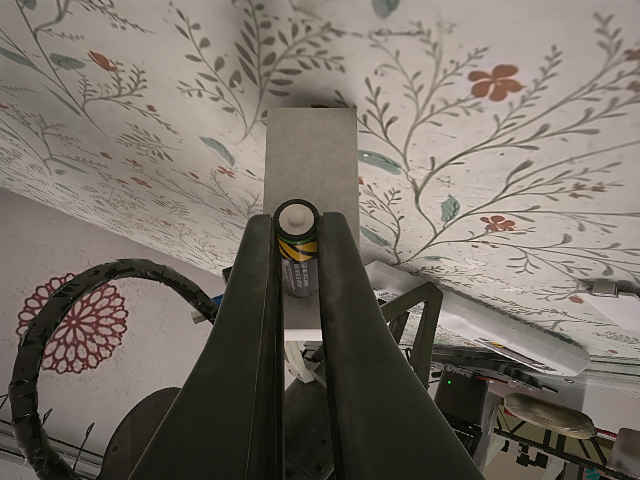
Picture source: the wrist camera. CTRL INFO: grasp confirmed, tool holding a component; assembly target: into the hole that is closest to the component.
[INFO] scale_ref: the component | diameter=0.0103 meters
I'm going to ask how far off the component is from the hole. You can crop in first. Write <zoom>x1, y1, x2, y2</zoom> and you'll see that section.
<zoom>230, 240, 350, 360</zoom>
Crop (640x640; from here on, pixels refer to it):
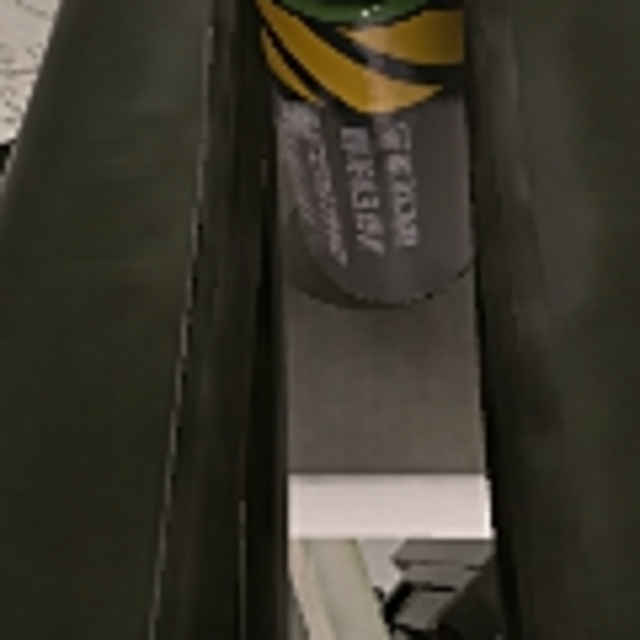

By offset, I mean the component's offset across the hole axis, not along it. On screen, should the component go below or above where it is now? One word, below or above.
above

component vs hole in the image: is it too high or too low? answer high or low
low

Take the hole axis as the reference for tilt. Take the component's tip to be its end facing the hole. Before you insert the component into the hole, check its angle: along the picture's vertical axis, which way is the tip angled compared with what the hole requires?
Down

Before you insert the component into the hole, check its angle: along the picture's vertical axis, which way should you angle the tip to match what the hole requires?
Up

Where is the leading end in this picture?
[393, 218]

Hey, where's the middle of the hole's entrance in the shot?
[372, 176]

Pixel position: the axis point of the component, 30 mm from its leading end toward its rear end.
[369, 16]

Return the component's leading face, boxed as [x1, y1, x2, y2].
[304, 133, 483, 305]

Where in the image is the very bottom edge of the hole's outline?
[370, 311]

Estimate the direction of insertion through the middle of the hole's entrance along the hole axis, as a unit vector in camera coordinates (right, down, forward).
[0.00, 0.29, 0.96]

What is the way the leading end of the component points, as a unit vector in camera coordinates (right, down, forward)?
[0.00, 0.39, 0.92]

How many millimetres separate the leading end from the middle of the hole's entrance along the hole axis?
Unclear from nearly end-on: probably 0 to 7 mm. A side view would help.

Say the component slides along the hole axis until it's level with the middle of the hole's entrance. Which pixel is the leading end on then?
[394, 222]
